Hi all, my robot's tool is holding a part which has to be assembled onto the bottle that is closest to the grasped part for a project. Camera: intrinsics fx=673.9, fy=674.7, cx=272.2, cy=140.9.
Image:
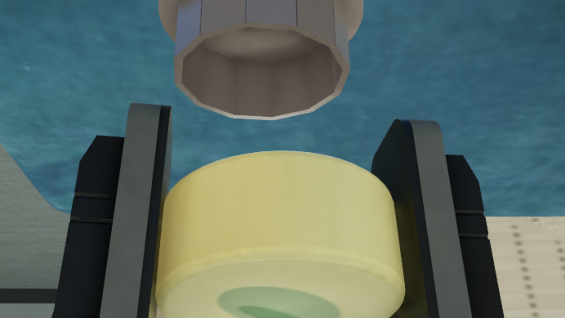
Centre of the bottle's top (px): x=260, y=76
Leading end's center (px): x=278, y=210
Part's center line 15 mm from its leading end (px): x=280, y=291
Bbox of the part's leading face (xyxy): [163, 146, 393, 257]
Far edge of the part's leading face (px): x=277, y=257
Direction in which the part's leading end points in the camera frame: [-0.02, -0.83, 0.56]
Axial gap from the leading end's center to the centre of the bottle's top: 28 mm
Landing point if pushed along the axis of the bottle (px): x=276, y=77

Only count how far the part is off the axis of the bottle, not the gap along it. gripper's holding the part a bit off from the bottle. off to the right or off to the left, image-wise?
to the right

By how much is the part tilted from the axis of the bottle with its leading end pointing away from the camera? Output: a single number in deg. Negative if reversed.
6

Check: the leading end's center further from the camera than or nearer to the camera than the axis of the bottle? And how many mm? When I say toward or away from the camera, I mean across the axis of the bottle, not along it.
0 mm
